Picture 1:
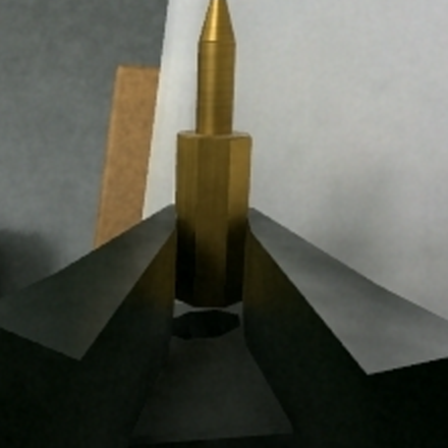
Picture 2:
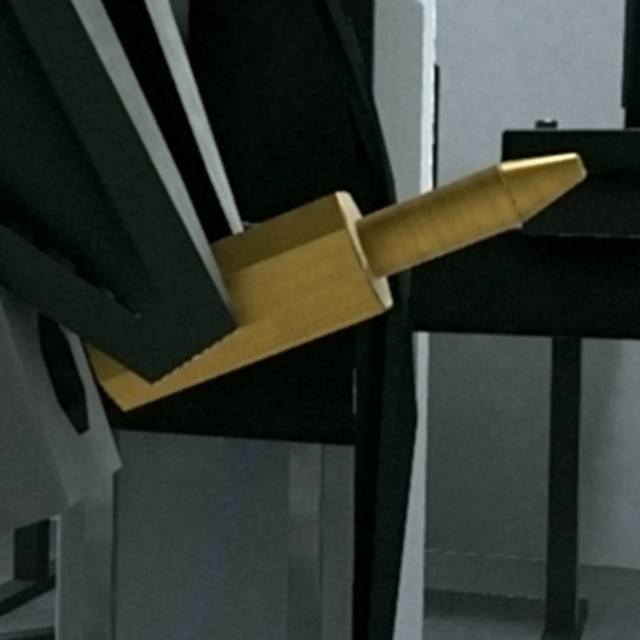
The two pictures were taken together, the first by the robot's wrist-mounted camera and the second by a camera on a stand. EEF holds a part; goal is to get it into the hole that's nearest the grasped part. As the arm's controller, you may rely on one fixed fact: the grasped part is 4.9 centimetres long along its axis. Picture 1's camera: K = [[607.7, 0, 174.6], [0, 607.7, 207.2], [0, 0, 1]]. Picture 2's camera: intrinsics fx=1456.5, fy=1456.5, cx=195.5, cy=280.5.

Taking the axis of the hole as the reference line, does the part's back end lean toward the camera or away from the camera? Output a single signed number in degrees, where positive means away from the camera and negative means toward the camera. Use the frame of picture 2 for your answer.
-8
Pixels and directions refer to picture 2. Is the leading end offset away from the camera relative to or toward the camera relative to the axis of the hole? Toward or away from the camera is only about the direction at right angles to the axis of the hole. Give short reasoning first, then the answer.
Picture 2: leading end at [107, 352], hole at [63, 371]
Picture 1: leading end at [208, 295], hole at [202, 323]
Let g be the gap along the axis, d the offset away from picture 2's camera, and s the offset downward in picture 2
s ≈ -0.4 mm
In picture 2 it looks 4.7 mm out along the axis: 0.97 g + 0.23 d = 4.7
In picture 1 it looks 1.6 mm across the axis (right is positive): -1.0 d + 0.05 s = 1.6
Solving: g = 5.2 mm, d = -1.6 mm
Answer: toward
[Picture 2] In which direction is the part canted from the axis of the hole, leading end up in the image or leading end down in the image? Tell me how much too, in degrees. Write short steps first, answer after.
Leading end at [107, 352]
30 mm back along its center line: [386, 242]
If it were straight, that would be at [394, 255]
The difference has a component of 14.6 px up in the image
At about 10.42 px/mm, that's 14.6 / 10.42 = 1.4 mm
Its back end leans asin(1.4 / 30) = 3° that way, so its leading end points down in the image
Answer: down, 3 degrees
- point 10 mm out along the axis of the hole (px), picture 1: [196, 268]
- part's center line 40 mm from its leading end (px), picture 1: [216, 57]
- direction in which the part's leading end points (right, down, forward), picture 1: [-0.02, 0.97, 0.23]
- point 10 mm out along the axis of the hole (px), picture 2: [155, 339]
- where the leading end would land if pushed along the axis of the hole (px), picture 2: [59, 368]
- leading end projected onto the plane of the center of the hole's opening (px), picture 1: [211, 323]
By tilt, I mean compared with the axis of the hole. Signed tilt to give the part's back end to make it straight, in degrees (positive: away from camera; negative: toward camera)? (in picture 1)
+3°
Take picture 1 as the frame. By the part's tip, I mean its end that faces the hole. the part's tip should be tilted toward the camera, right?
yes
